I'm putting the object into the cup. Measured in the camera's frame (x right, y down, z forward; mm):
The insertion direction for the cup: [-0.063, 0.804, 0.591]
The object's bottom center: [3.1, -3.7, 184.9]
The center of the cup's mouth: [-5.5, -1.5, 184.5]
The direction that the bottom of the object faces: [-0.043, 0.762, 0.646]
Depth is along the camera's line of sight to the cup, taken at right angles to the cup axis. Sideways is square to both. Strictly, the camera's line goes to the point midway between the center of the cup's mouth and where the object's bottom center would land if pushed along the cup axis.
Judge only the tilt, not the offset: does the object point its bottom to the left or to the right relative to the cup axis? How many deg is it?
Right, 1°
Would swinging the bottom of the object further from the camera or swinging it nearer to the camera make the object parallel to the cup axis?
Nearer
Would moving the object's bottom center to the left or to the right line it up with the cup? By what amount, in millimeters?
Left, 8.4 mm
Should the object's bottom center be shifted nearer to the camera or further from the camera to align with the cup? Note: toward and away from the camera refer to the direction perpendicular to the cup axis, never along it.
Nearer
